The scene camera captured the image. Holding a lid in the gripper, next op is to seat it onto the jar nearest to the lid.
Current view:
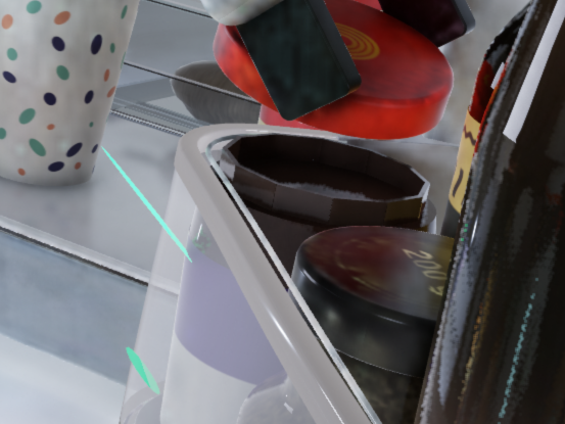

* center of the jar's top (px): (328, 164)
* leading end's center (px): (329, 76)
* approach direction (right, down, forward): [-0.21, 0.93, 0.31]
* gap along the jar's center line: 23.9 mm
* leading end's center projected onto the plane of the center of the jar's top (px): (311, 161)
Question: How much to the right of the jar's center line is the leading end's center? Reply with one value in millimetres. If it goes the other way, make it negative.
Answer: -4.5
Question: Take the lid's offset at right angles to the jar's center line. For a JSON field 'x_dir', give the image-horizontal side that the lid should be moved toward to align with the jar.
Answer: right
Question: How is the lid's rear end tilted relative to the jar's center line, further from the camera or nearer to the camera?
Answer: nearer
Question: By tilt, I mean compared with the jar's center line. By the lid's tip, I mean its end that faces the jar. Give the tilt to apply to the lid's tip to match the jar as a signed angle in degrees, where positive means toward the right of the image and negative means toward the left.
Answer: +5.7°
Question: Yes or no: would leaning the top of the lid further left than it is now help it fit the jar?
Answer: yes
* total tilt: 14.0°
